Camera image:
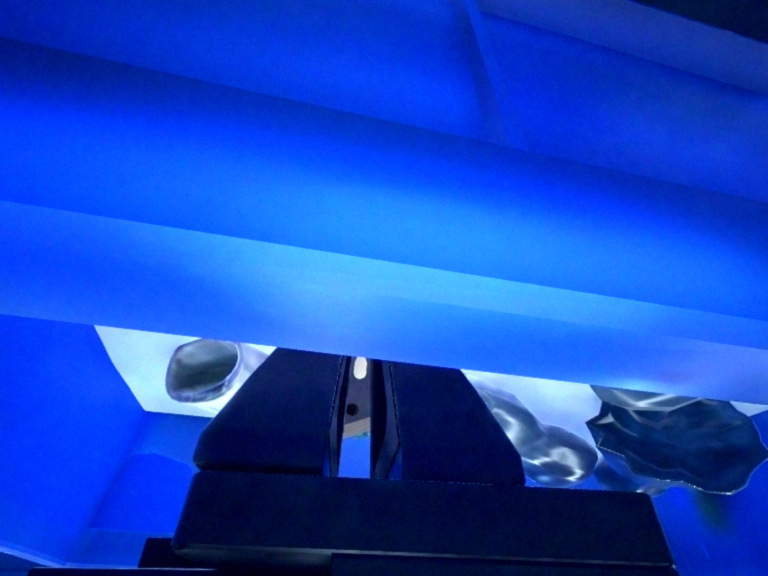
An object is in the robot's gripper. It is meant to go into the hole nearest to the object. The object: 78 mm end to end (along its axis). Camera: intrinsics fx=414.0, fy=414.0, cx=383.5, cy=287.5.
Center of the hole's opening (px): (352, 409)
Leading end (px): (359, 377)
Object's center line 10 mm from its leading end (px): (360, 363)
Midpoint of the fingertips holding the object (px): (367, 264)
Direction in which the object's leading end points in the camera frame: [-0.09, 0.66, 0.75]
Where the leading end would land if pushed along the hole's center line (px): (350, 405)
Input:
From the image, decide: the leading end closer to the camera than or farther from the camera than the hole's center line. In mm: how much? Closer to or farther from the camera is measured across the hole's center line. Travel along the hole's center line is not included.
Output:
Farther, 2 mm
